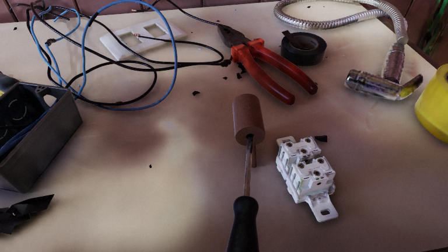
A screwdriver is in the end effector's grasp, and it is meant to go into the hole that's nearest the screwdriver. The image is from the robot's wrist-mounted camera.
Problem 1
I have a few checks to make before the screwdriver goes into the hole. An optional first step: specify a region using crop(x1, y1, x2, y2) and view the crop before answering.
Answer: crop(210, 100, 310, 200)
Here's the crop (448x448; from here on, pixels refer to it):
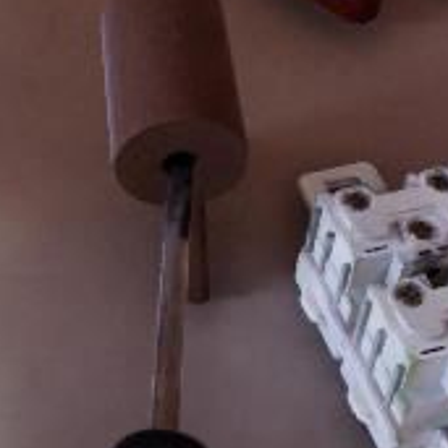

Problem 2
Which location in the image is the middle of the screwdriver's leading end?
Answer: (181, 167)

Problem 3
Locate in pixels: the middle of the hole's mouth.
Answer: (181, 164)

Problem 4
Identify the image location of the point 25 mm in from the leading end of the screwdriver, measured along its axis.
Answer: (175, 265)

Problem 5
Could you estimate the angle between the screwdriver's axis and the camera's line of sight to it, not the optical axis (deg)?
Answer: 46

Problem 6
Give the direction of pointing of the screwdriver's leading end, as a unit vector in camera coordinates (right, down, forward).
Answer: [0.11, -0.69, 0.71]

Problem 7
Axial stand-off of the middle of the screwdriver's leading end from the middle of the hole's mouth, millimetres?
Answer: 1.0 mm

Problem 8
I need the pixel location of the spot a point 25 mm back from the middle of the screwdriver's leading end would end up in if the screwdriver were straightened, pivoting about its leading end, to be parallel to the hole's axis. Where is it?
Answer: (194, 269)

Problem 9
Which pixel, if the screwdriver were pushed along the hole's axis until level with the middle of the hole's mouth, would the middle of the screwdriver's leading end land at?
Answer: (181, 163)

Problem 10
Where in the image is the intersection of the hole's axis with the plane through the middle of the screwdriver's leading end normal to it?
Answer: (181, 168)

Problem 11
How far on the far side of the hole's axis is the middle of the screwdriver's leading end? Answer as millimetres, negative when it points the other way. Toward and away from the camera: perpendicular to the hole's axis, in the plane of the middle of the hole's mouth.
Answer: -0.4

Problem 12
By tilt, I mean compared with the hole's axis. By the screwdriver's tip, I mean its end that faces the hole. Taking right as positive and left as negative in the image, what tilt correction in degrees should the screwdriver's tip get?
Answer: -8°

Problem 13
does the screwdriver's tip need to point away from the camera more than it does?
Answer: no

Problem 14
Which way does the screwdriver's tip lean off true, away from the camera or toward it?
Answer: Away
